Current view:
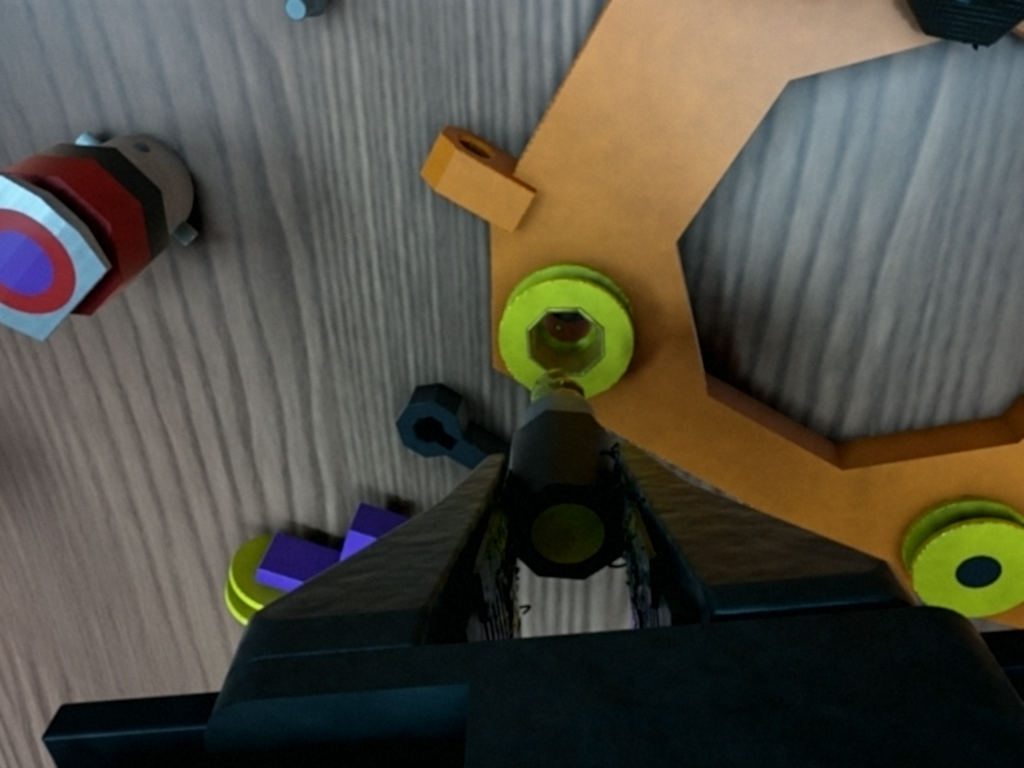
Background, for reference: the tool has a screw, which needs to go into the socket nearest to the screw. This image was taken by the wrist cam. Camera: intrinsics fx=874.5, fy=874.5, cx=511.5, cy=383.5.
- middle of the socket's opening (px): x=565, y=343
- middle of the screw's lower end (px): x=557, y=390
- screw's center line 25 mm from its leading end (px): x=561, y=447
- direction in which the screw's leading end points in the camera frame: [0.01, -0.46, 0.89]
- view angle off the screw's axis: 28 deg
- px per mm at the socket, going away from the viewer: 3.5
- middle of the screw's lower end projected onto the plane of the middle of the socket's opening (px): x=564, y=343
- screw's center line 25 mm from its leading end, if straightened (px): x=547, y=452
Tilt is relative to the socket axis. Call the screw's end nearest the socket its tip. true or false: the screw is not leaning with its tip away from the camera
false
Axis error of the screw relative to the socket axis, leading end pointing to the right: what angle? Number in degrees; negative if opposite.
-6
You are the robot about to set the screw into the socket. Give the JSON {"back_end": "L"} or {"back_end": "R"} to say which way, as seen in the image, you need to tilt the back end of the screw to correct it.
{"back_end": "L"}
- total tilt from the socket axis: 7 deg
